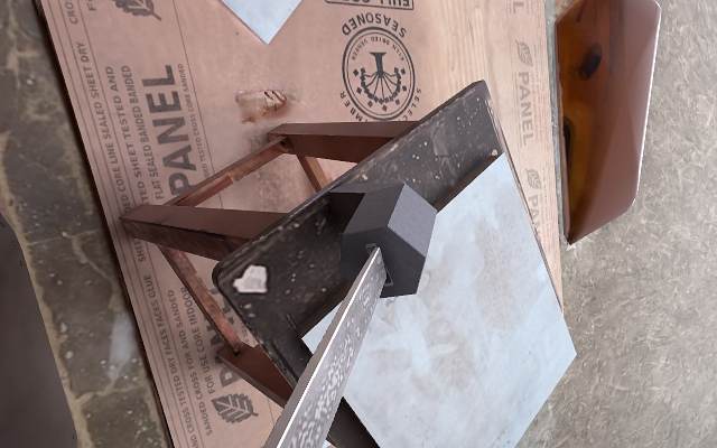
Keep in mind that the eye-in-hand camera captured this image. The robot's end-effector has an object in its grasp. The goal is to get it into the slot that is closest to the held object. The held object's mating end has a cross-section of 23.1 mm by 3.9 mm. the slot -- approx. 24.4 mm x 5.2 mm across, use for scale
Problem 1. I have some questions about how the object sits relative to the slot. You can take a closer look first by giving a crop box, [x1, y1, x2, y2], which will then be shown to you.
[300, 190, 510, 400]
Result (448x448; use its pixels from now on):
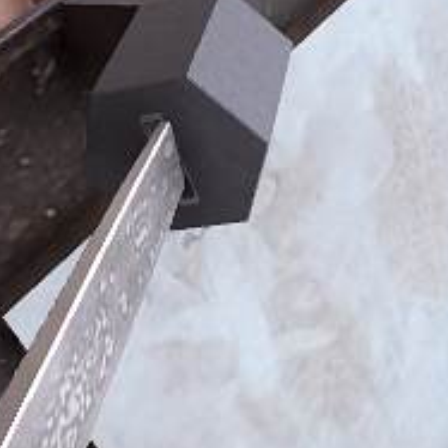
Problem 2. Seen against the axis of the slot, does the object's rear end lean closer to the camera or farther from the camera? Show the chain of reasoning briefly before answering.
If it were straight, the object would be seen about 40° from end-on
It's seen about 44° from end-on
Its rear end leans 44 - 40 = 4° farther from the camera, so its leading end points closer to the camera
Final answer: farther
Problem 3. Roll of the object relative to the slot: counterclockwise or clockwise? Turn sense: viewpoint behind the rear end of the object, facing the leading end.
clockwise
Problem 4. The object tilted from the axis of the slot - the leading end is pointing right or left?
right
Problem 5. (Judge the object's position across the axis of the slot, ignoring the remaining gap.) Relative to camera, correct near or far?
Far
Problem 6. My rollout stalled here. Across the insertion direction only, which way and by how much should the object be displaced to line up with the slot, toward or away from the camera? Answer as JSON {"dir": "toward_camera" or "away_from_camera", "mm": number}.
{"dir": "away_from_camera", "mm": 6.4}
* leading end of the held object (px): [171, 154]
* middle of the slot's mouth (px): [170, 160]
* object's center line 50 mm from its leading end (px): [97, 317]
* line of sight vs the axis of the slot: 40 degrees
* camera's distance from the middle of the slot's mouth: 21.4 cm
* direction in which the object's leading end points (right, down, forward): [0.33, -0.56, 0.76]
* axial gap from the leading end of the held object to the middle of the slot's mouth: 5.2 mm
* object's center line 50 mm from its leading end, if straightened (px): [111, 311]
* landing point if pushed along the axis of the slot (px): [176, 141]
